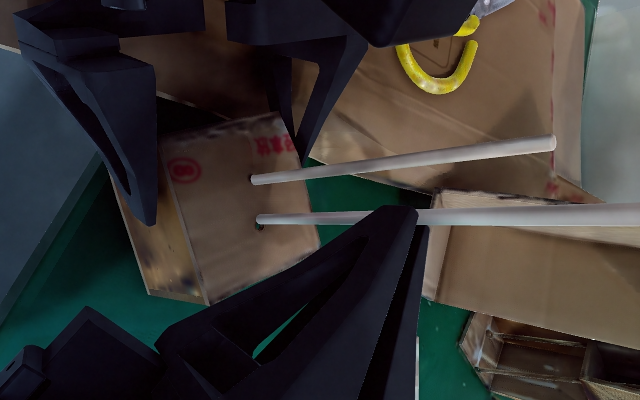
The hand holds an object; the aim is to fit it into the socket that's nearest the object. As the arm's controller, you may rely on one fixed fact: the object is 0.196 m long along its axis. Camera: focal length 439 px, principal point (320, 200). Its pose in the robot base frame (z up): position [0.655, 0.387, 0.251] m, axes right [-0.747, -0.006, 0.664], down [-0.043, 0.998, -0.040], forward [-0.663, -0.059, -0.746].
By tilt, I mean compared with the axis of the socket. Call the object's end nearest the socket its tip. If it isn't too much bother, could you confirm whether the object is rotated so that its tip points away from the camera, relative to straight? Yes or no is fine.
Yes
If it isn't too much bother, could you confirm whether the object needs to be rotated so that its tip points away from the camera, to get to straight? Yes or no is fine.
No
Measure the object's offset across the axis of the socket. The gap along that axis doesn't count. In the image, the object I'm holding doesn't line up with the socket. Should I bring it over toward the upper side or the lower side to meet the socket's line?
lower
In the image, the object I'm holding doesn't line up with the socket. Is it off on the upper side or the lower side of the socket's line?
upper
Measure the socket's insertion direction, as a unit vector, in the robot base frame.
[0.00, 0.00, -1.00]
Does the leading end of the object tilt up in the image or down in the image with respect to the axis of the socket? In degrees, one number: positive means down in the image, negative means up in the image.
-0.1
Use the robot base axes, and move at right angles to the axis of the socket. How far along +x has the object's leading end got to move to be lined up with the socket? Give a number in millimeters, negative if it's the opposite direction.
-0.9
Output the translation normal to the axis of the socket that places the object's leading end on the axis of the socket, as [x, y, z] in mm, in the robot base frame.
[-0.9, 3.3, 0.0]
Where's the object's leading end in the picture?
(259, 219)
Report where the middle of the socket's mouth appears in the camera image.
(260, 225)
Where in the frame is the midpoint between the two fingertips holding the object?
(407, 214)
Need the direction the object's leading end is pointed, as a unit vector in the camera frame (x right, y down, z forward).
[-0.57, 0.04, 0.82]
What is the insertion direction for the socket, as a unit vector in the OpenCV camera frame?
[-0.66, 0.04, 0.75]
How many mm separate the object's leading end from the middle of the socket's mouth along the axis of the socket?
0.8 mm
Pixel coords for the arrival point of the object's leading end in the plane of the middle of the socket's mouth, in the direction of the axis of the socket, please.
(258, 219)
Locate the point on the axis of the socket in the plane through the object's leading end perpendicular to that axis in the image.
(261, 225)
